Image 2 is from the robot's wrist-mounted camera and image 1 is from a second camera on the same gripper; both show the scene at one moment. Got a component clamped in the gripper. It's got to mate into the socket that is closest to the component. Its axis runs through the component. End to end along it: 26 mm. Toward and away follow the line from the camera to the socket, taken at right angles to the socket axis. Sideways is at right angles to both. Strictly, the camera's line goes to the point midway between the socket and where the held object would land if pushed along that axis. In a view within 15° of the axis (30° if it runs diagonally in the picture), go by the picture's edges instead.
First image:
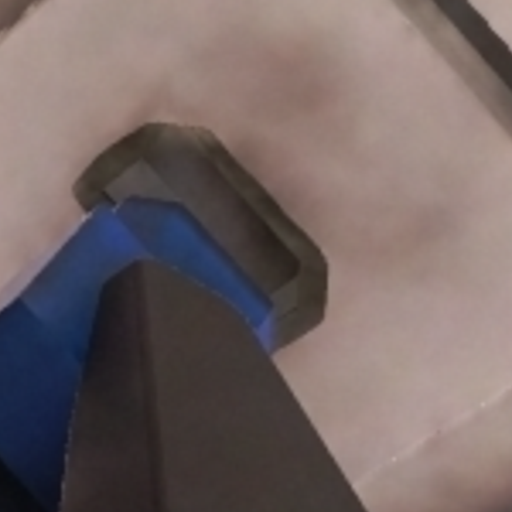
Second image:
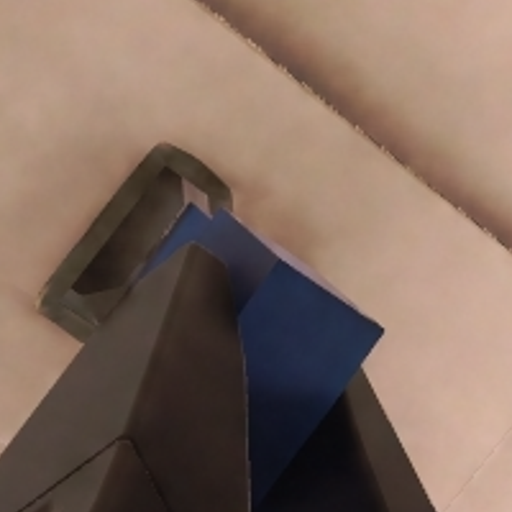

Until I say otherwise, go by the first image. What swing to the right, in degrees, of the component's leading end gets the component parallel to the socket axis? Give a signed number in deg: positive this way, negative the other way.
-4
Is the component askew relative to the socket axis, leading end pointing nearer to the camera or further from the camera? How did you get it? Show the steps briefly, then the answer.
Leading end at (192, 281)
20 mm back along its center line: (96, 405)
If it were straight, that would be at (119, 403)
The difference has a component of 15.1 px further from the camera
At about 11.06 px/mm, that's 15.1 / 11.06 = 1.4 mm
Its back end leans asin(1.4 / 20) = 4° that way, so its leading end points nearer to the camera
Final answer: nearer
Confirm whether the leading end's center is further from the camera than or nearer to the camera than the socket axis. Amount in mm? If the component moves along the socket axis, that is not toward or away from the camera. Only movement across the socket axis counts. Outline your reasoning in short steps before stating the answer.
The first image: leading end at (192, 281), socket at (211, 239)
The second image: leading end at (173, 294), socket at (145, 257)
Let g be the gap along the axis, d the offset away from the first image's camera, and s the offset to the right in the first image
s ≈ 0.5 mm
In the first image it looks 3.7 mm out along the axis: 0.5 g + 0.87 d = 3.7
In the second image it looks 4.6 mm out along the axis: 0.48 g - 0.71 d + 0.51 s = 4.6
Solving: g = 8.3 mm, d = -0.5 mm
Final answer: nearer, 0.5 mm
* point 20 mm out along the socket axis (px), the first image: (143, 351)
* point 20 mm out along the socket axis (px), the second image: (210, 340)
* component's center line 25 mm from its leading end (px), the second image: (257, 395)
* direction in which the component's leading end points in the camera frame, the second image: [-0.24, -0.19, 0.95]
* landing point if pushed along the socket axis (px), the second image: (148, 262)
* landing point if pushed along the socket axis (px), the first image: (219, 238)
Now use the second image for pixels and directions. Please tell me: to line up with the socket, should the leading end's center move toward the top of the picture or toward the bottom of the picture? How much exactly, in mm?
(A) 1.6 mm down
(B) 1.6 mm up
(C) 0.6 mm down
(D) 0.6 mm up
D
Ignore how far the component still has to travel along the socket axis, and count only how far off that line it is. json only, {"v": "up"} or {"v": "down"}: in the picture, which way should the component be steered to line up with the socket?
{"v": "up"}
